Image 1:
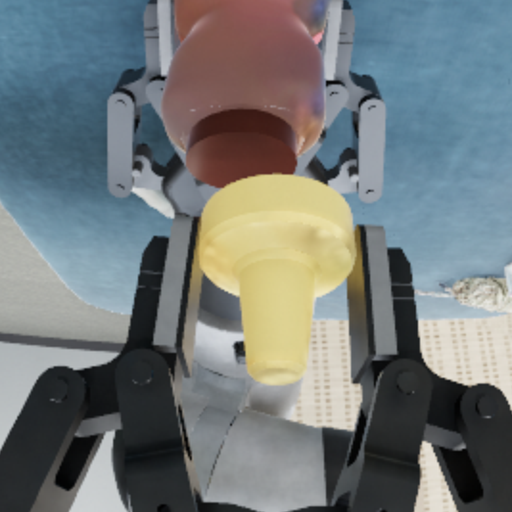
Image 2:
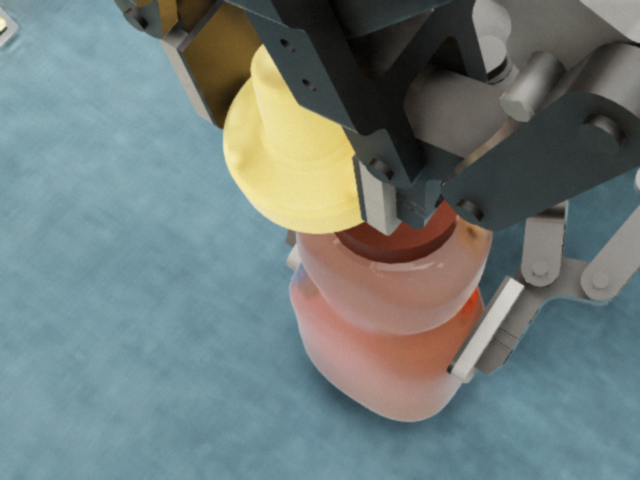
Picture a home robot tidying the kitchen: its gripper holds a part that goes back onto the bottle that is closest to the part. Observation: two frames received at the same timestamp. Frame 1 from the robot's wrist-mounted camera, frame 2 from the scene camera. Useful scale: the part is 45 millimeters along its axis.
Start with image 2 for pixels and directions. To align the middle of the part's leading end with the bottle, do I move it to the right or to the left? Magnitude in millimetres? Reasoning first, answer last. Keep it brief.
Leading end at (322, 151), bottle at (393, 188)
Gap along the axis ≈ 28.6 mm
Pushed straight on, it lands at (326, 209)
Its miss has a component of 67.6 px to the left
Scale that way ≈ 3.75 px/mm
Offset = 67.6 / 3.75 = 18.0 mm
Final answer: 18.0 mm right

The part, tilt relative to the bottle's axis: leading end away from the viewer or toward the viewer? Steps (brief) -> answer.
If it were straight, the part would be seen about 33° from end-on
It's seen about 25° from end-on
Its rear end leans 33 - 25 = 8° toward the viewer, so its leading end points away from the viewer
Final answer: Away

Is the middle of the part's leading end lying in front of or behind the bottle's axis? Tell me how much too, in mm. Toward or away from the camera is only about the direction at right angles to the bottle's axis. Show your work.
Image 2: leading end at (322, 151), bottle at (393, 188)
Image 1: leading end at (277, 223), bottle at (241, 164)
Let g be the gap along the axis, d the offset away from image 2's camera, and s the offset to the right in image 2
s ≈ -18.0 mm
In image 2 it looks 7.9 mm out along the axis: 0.5 g + 0.86 d + 0.06 s = 7.9
In image 1 it looks 15.7 mm out along the axis: 0.85 g + 0.42 d + 0.33 s = 15.7
Solving: g = 28.5 mm, d = -6.1 mm
Final answer: 6.1 mm in front

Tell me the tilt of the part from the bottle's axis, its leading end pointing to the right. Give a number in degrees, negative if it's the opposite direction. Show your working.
Leading end at (322, 151)
20 mm back along its center line: (309, 114)
If it were straight, that would be at (318, 101)
The difference has a component of 8.0 px to the left
At about 4.6 px/mm, that's 8.0 / 4.6 = 1.7 mm
Its rear end leans asin(1.7 / 20) = 5° that way, so its leading end points to the right
Final answer: 5

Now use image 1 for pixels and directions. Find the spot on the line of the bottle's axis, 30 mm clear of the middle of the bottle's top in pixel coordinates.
(238, 249)

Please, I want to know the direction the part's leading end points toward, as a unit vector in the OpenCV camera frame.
[0.00, -0.78, 0.63]

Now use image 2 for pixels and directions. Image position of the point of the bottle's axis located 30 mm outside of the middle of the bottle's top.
(397, 125)

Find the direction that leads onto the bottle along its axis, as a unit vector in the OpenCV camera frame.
[0.04, 0.45, 0.89]

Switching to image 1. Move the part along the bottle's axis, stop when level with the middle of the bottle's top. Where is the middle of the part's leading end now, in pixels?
(277, 138)

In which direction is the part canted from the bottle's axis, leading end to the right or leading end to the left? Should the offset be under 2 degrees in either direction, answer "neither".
neither

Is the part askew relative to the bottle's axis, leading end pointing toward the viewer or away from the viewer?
Away

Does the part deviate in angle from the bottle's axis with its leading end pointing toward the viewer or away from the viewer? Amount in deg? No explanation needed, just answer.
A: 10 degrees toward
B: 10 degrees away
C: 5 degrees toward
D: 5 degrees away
B
